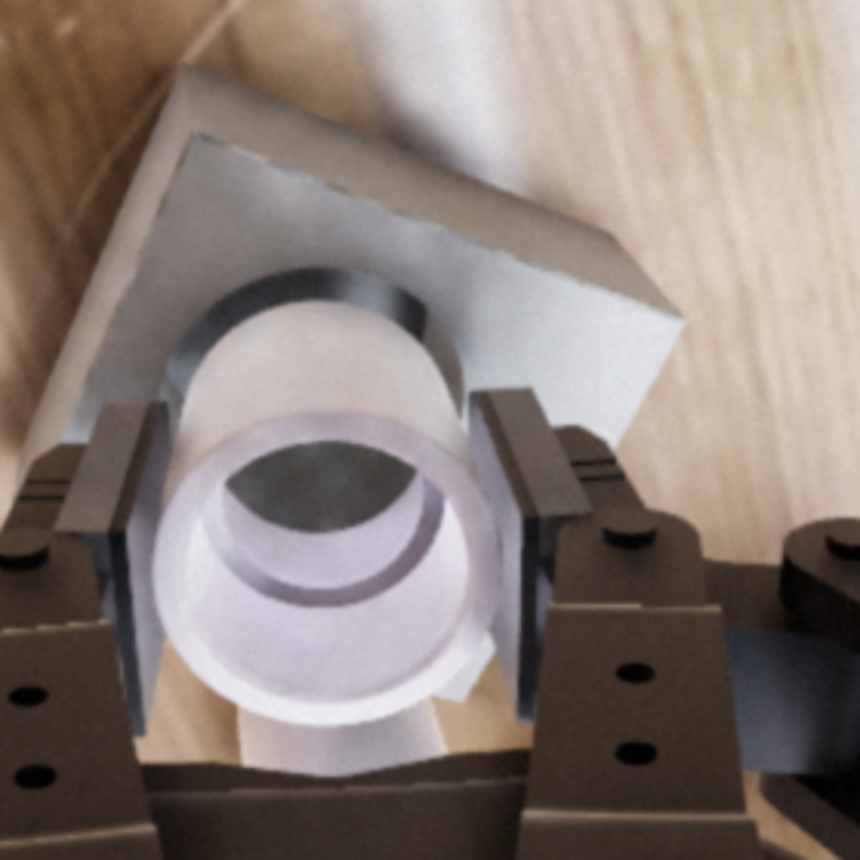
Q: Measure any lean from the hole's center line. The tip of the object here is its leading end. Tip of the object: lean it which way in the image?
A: Left

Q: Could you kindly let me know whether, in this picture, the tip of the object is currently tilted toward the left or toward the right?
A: The tip is tilted toward the right.

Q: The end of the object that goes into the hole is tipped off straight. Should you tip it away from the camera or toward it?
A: toward

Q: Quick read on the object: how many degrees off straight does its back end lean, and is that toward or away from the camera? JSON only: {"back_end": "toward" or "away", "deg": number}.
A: {"back_end": "toward", "deg": 12}

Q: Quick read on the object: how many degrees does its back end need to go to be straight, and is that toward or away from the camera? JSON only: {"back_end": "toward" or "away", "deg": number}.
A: {"back_end": "away", "deg": 12}
